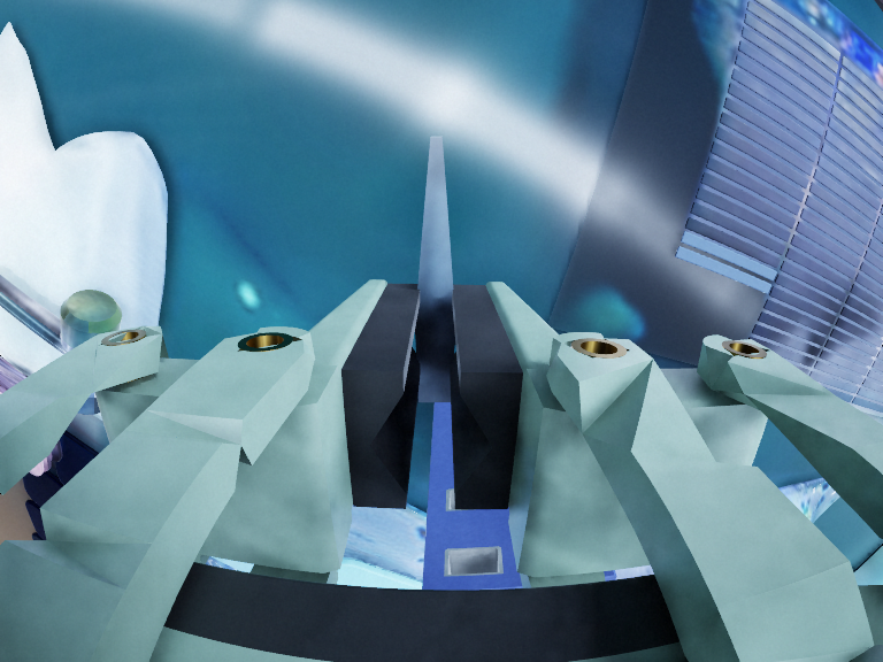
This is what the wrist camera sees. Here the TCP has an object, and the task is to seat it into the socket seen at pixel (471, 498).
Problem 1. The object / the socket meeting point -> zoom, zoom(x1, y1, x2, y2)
zoom(300, 270, 620, 590)
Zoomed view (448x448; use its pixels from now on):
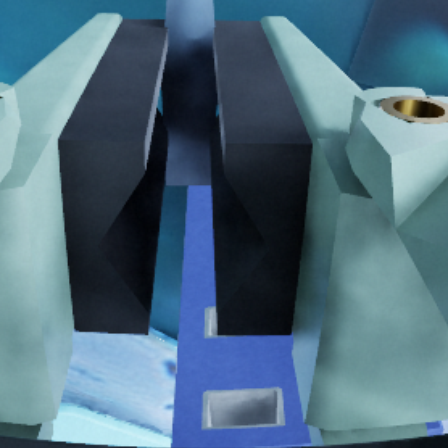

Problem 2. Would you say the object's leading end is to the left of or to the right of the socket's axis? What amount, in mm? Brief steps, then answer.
Leading end at x=189, y=179, socket at x=239, y=320
Gap along the axis ≈ 29.8 mm
Pushed straight in, it lands at x=202, y=298
Its miss has a component of 36.0 px left
Scale that way ≈ 5.03 px/mm
Offset = 36.0 / 5.03 = 7.2 mm
So: Left, 7.2 mm

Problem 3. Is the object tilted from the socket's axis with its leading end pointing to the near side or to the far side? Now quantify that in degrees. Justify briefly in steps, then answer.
Leading end at x=189, y=179
30 mm back along its center line: x=189, y=21
If it were straight, that would be at x=172, y=18
The difference has a component of 3.2 px to the near side
At about 2.15 px/mm, that's 3.2 / 2.15 = 1.5 mm
Its tail end leans asin(1.5 / 30) = 3° that way, so its leading end points to the far side
So: Far side, 3°

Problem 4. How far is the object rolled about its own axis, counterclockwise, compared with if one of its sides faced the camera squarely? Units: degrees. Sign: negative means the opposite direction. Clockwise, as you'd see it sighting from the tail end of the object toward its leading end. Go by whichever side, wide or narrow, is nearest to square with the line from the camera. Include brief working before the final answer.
Across its leading end, its midline runs from x=166, y=179 to x=212, y=179
Square to the camera, that would run from x=166, y=179 to x=212, y=179
So it's rolled about 0°
So: 0

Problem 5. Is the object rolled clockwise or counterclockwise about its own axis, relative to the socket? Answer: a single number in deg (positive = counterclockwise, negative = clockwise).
2

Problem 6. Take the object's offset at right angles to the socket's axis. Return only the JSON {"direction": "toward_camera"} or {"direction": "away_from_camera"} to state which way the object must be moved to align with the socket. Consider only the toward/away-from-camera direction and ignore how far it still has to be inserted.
{"direction": "toward_camera"}

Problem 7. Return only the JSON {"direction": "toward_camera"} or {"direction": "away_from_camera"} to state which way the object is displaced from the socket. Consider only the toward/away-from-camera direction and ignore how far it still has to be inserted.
{"direction": "away_from_camera"}

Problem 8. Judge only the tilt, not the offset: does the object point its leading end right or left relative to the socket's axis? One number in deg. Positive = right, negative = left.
-5

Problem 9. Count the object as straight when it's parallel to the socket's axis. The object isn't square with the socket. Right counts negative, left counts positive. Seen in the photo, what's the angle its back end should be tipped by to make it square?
5°
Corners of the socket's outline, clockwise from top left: x=209, y=308, x=269, y=305, x=272, y=332, x=208, y=335
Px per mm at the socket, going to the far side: 3.7
